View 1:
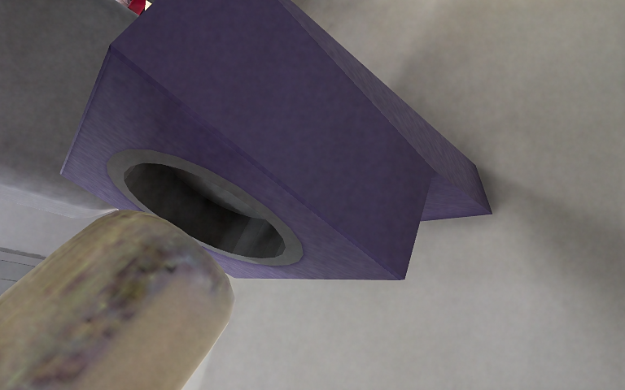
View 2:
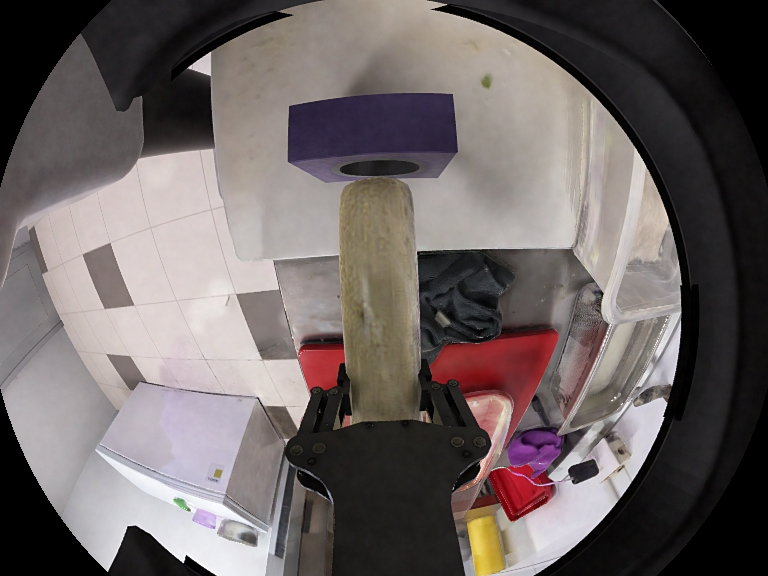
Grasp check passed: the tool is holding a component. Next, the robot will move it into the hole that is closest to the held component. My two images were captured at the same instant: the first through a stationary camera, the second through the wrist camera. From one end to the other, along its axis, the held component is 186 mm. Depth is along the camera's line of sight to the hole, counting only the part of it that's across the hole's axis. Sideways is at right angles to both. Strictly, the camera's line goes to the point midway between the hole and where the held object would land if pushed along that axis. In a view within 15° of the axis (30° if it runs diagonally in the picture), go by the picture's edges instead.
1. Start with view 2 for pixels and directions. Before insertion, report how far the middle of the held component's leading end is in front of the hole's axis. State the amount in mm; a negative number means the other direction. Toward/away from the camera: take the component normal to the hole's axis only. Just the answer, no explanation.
-0.6

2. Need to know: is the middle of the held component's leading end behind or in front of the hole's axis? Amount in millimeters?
0.6 mm behind

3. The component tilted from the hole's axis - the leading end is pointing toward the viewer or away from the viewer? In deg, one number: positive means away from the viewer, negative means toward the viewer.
12

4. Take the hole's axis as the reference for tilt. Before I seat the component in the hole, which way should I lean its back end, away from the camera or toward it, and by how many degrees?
Away from the camera, by 12 degrees.

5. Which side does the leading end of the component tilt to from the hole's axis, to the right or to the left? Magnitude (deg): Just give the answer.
0 degrees

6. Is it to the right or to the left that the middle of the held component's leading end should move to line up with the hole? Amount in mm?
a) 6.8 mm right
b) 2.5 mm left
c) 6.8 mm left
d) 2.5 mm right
d
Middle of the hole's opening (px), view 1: (203, 217)
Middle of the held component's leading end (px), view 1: (182, 251)
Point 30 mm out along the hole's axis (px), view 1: (140, 321)
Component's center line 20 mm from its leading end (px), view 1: (124, 314)
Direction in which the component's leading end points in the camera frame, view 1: [0.49, -0.66, 0.57]
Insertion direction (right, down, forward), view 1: [0.36, -0.80, 0.47]
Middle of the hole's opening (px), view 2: (379, 169)
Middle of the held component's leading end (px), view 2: (376, 185)
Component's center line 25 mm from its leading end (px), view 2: (377, 223)
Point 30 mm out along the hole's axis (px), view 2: (381, 215)
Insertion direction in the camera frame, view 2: [-0.03, -0.98, -0.22]
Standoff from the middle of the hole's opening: 10.4 mm
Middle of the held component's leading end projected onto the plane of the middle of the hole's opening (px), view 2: (375, 169)
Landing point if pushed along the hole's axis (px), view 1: (201, 219)

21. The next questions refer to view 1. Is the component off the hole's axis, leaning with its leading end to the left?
No
